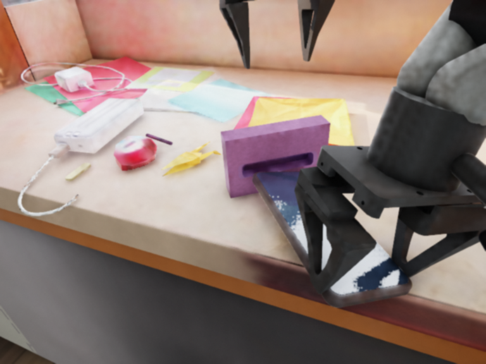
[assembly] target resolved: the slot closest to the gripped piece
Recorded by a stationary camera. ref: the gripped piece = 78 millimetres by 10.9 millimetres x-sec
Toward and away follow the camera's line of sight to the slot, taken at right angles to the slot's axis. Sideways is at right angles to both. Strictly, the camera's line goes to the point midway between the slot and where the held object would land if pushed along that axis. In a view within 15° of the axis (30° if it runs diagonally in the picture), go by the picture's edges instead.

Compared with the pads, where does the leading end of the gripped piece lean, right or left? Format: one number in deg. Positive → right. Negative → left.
-1
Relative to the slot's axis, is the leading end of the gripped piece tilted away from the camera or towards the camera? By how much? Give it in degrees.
Towards, 3°
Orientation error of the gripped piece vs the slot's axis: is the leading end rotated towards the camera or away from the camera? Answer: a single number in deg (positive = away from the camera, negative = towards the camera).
-3
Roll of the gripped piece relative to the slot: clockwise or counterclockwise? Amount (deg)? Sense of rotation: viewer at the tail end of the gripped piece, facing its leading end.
Clockwise, 14°
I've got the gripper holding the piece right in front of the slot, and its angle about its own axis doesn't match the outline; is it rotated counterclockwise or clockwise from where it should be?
It's rotated 14° clockwise from where it should be.
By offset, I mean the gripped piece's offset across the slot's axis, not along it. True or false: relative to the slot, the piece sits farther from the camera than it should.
True
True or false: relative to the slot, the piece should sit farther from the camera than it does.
False
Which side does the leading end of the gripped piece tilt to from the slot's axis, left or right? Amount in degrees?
Left, 3°
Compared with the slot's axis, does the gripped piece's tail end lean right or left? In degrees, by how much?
Right, 3°
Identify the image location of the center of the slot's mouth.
(278, 164)
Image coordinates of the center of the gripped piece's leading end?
(282, 174)
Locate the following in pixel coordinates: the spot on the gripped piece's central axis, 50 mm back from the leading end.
(302, 200)
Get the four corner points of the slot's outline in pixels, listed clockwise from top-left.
(241, 165), (313, 151), (312, 164), (242, 177)
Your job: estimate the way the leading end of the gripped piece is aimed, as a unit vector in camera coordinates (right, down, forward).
[-0.32, -0.55, 0.77]
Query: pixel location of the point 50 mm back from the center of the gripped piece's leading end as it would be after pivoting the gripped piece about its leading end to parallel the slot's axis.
(299, 200)
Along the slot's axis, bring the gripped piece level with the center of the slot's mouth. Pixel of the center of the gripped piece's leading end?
(280, 172)
